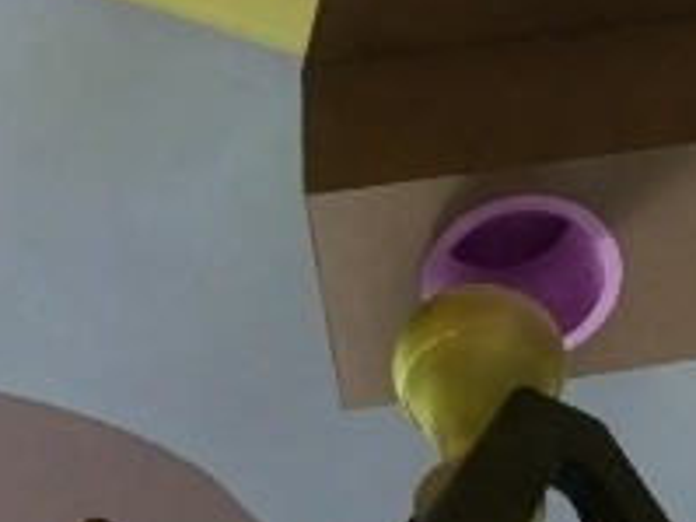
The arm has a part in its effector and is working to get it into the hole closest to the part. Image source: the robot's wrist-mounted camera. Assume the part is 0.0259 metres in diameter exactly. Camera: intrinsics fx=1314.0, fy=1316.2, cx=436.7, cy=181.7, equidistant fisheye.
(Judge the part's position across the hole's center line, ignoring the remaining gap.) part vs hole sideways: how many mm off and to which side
8.6 mm, left
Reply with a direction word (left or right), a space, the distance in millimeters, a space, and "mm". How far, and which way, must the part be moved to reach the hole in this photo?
right 8.6 mm
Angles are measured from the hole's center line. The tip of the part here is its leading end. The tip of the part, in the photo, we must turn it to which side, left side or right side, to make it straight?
left
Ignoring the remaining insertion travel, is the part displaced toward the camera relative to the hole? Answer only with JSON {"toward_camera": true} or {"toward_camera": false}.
{"toward_camera": false}
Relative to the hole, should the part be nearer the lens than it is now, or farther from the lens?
Nearer
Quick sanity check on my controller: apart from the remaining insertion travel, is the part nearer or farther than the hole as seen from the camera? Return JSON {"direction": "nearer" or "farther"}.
{"direction": "farther"}
